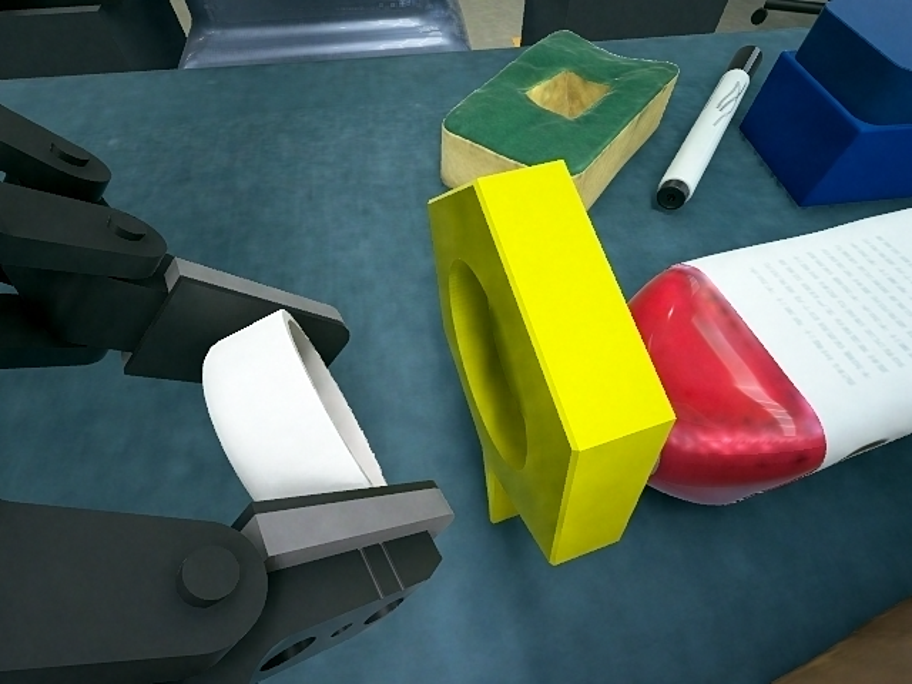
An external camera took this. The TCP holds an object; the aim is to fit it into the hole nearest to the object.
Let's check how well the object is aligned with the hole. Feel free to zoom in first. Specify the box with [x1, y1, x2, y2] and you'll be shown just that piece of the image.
[140, 160, 620, 640]
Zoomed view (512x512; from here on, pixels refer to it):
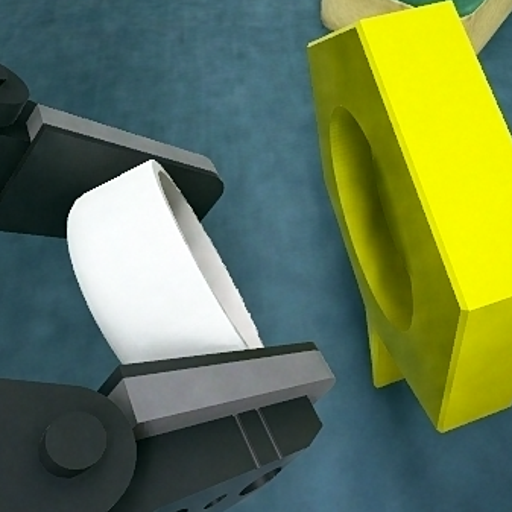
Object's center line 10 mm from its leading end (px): (160, 294)
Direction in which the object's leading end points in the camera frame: [0.86, -0.47, 0.19]
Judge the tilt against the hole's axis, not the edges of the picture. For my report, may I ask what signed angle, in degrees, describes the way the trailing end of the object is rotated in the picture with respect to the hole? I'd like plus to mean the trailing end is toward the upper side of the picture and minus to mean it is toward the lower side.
-13.0°
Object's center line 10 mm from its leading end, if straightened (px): (155, 281)
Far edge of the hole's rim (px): (346, 224)
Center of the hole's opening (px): (365, 218)
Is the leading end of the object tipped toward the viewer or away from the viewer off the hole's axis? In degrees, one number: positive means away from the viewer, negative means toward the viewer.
1.0
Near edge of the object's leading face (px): (198, 268)
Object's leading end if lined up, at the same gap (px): (213, 263)
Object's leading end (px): (213, 264)
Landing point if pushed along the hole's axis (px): (365, 219)
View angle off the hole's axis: 78.1 deg
